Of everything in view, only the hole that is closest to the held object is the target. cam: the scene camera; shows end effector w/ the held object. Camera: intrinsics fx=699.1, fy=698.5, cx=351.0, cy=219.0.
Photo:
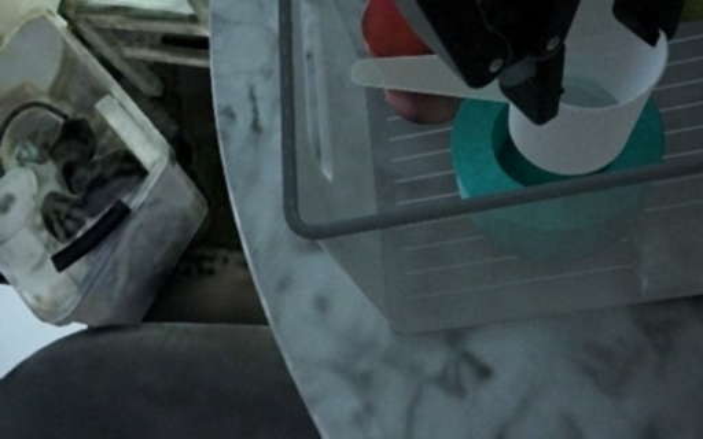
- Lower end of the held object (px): (567, 123)
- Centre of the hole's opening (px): (553, 136)
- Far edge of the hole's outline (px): (557, 83)
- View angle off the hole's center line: 29 degrees
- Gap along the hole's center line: 0.003 m
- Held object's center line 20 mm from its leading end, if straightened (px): (570, 95)
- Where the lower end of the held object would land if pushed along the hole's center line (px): (567, 128)
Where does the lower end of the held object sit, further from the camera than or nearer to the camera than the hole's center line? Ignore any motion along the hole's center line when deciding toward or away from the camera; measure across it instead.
Further
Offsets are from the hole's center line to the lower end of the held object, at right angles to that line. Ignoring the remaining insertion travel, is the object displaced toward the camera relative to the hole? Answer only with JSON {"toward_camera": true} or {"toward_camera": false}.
{"toward_camera": false}
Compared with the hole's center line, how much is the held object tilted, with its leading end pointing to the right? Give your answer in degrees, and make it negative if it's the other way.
-6
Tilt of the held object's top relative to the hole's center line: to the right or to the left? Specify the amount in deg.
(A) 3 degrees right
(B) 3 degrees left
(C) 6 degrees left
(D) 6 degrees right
D
